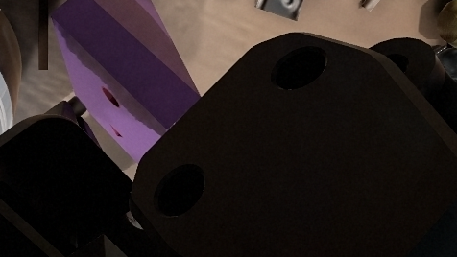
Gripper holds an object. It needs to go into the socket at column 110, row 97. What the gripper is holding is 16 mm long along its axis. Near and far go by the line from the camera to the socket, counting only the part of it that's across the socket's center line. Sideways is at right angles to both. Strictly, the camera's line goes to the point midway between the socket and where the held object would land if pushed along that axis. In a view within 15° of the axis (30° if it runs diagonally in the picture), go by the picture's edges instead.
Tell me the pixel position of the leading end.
(81, 102)

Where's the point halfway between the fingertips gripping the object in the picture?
(60, 118)

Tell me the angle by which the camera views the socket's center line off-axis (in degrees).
78°

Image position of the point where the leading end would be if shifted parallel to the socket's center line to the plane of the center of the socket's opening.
(108, 79)

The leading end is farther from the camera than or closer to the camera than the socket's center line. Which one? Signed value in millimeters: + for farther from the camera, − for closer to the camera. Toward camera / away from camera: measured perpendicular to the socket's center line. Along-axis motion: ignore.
-16

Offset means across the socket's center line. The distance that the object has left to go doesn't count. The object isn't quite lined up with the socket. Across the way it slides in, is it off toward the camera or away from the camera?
toward

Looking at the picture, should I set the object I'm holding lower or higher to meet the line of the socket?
lower

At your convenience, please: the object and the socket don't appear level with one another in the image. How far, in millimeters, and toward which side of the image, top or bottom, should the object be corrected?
Toward the bottom, 5 mm

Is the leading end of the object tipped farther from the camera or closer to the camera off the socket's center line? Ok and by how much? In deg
closer, 12°

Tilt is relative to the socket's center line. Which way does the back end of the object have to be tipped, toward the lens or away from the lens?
Toward the lens

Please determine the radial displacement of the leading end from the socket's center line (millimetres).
17 mm
